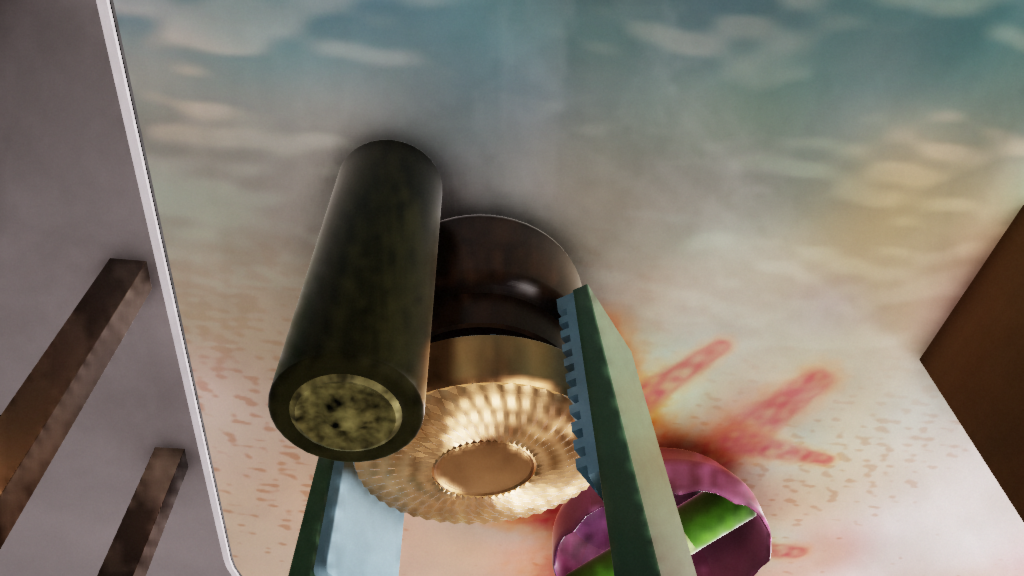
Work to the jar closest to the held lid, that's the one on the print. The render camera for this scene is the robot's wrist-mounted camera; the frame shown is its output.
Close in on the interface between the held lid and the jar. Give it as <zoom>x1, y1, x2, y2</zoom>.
<zoom>360, 246, 690, 576</zoom>
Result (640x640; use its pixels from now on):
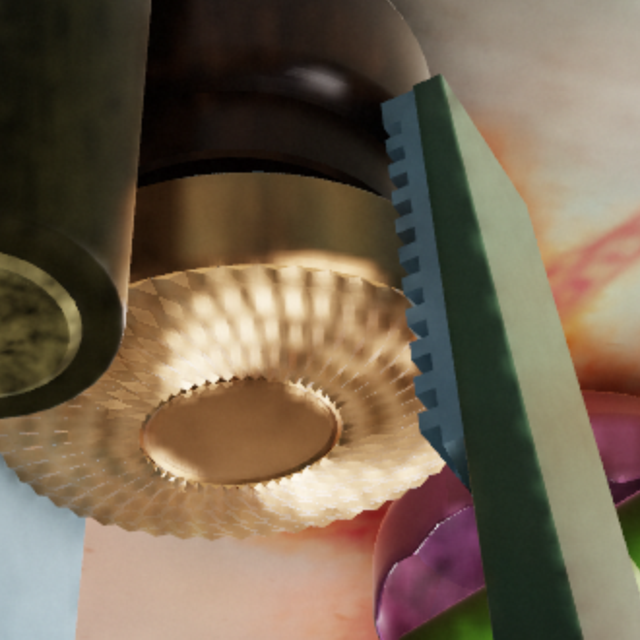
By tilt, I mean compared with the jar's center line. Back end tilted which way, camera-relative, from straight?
Away from the camera.
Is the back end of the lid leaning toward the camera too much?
No
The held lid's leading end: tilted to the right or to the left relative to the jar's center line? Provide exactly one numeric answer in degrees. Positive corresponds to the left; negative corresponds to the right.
+2.7
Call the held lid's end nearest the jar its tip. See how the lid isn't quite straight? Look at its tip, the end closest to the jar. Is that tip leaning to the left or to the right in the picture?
Left
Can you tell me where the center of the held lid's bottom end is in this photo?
[234, 328]
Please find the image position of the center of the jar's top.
[233, 300]
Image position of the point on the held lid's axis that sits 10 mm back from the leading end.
[239, 404]
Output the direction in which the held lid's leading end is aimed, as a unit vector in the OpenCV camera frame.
[-0.08, -0.70, 0.71]
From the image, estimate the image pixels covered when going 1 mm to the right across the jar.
8.5
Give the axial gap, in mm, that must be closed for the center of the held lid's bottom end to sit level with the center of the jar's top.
4.7 mm
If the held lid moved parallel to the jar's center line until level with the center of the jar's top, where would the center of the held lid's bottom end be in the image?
[234, 298]
